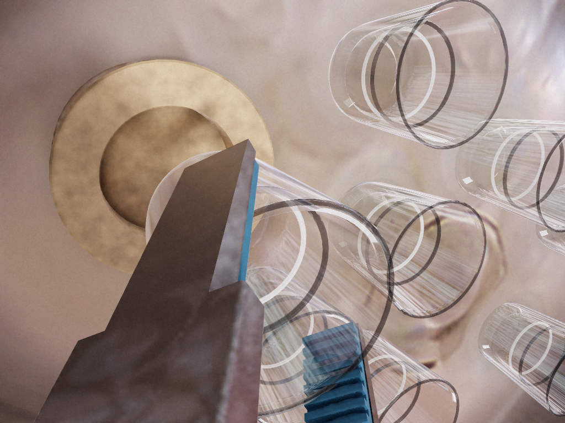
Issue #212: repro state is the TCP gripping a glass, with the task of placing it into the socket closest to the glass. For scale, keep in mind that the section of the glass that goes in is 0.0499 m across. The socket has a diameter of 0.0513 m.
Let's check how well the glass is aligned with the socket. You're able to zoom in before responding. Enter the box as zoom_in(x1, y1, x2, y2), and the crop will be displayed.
zoom_in(30, 60, 360, 390)
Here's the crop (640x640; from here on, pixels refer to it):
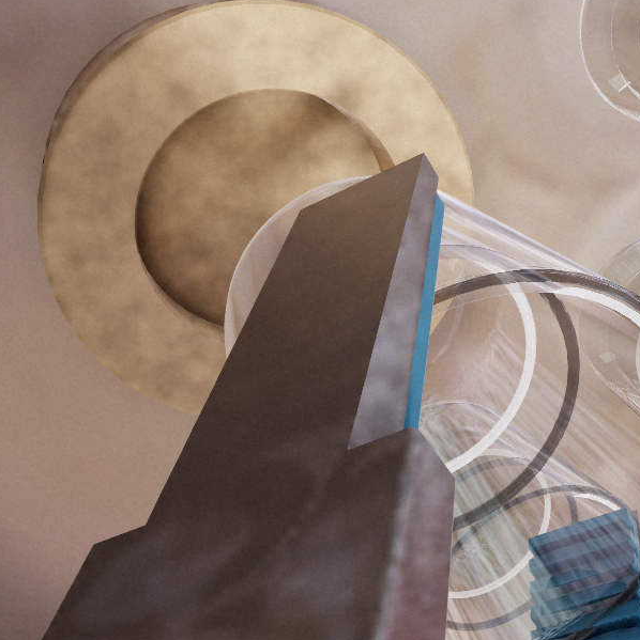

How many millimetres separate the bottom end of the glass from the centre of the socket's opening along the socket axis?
24.6 mm

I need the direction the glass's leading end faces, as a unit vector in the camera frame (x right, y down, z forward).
[-0.39, -0.37, 0.85]

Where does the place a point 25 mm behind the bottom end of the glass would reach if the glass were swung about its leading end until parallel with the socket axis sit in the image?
(413, 353)

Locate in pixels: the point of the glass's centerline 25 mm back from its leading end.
(408, 367)

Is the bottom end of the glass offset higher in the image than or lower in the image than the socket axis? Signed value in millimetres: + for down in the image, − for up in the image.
9.7

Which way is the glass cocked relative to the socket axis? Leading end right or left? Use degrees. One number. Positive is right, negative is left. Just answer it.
2

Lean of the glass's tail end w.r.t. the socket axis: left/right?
left

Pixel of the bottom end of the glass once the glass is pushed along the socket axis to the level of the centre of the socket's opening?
(328, 268)

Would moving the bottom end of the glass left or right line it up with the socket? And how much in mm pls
9.1 mm left

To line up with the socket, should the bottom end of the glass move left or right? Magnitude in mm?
9.1 mm left

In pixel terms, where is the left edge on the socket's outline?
(135, 239)

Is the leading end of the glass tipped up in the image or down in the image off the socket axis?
up

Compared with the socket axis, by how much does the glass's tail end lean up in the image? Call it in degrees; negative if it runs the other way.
-5

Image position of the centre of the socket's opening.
(278, 225)
